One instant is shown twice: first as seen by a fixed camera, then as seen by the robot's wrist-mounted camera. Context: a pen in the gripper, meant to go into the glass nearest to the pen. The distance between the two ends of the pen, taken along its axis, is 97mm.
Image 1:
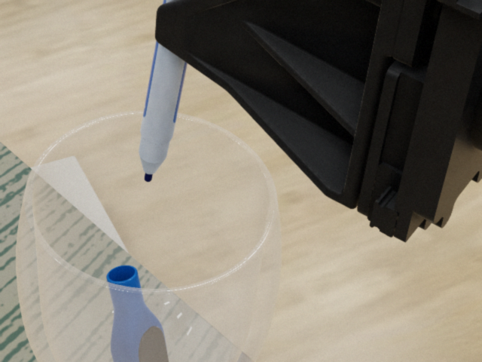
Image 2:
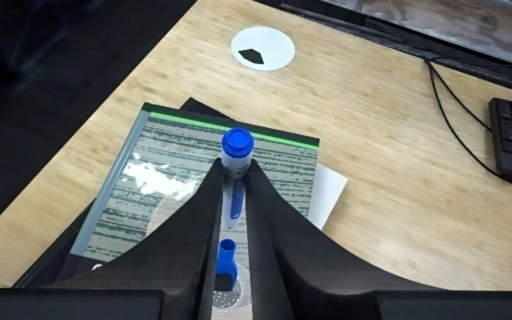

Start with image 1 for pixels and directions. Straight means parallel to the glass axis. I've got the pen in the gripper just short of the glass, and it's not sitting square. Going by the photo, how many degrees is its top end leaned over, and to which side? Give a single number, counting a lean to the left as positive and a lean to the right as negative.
-5.7°

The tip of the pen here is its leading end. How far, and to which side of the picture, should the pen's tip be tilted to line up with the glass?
5.7° to the right

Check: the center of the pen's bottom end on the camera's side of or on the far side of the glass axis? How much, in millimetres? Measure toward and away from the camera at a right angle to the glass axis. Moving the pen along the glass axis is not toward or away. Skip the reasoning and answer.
5.8 mm to the far side

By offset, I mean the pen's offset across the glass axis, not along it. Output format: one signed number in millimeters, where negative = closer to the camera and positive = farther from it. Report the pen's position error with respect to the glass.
5.8

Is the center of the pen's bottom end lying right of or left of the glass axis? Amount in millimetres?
1.5 mm left

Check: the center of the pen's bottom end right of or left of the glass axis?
Left

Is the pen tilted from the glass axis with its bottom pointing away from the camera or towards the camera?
Away

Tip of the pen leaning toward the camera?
No
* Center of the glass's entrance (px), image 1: [151, 196]
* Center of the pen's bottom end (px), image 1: [147, 180]
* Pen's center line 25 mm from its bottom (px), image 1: [157, 126]
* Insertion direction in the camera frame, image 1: [-0.07, 0.69, 0.72]
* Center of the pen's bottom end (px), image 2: [229, 227]
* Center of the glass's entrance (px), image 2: [222, 236]
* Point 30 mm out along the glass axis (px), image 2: [221, 211]
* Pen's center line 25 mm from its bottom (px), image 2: [231, 212]
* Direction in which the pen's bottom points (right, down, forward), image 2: [-0.09, 0.44, 0.89]
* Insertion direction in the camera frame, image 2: [-0.07, 0.54, 0.84]
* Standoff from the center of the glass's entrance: 1.2 mm
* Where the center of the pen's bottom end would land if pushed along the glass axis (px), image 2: [229, 228]
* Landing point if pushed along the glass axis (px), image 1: [147, 183]

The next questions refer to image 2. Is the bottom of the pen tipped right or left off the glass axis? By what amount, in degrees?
1.0 degrees left

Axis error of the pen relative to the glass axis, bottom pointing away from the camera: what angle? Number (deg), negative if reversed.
6.2
